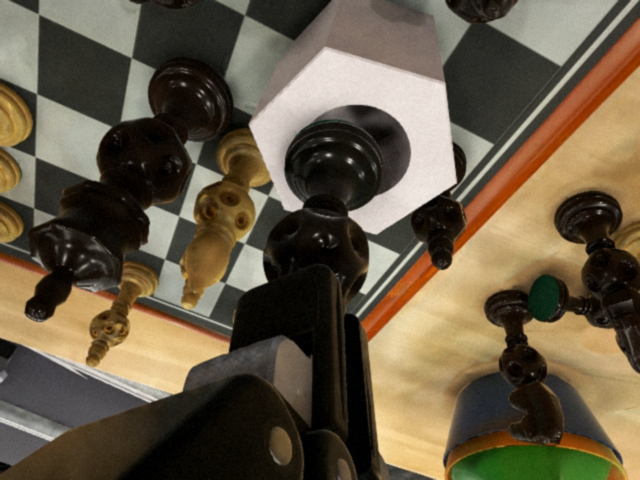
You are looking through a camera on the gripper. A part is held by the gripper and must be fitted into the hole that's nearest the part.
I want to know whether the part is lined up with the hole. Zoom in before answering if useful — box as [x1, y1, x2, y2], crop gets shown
[150, 50, 430, 330]
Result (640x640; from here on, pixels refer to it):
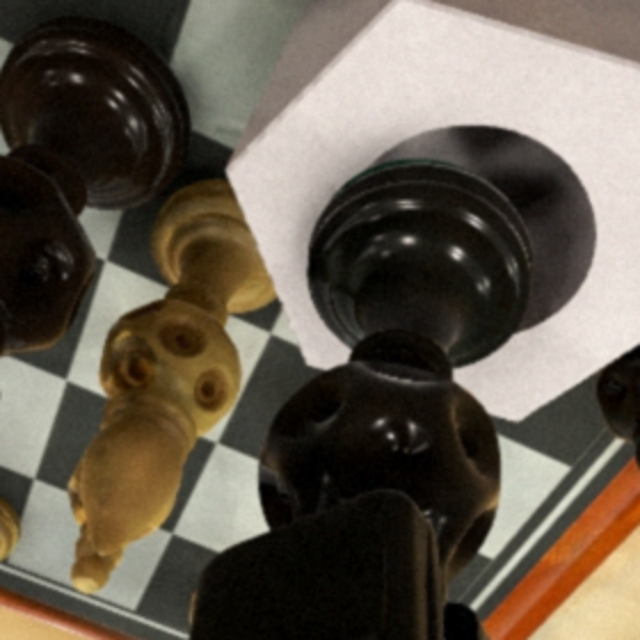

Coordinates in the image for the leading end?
[420, 257]

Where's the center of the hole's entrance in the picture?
[466, 240]

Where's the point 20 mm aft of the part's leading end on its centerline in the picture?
[405, 341]

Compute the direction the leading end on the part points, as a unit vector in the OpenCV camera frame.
[0.12, -0.67, 0.74]

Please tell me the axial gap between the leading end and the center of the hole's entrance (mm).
1.5

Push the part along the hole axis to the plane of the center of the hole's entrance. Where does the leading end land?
[421, 251]

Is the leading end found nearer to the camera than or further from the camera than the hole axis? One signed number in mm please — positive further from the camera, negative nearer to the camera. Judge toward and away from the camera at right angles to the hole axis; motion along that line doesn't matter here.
3.0

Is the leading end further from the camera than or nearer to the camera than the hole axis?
Further

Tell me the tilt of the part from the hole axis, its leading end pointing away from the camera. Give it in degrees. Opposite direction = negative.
0
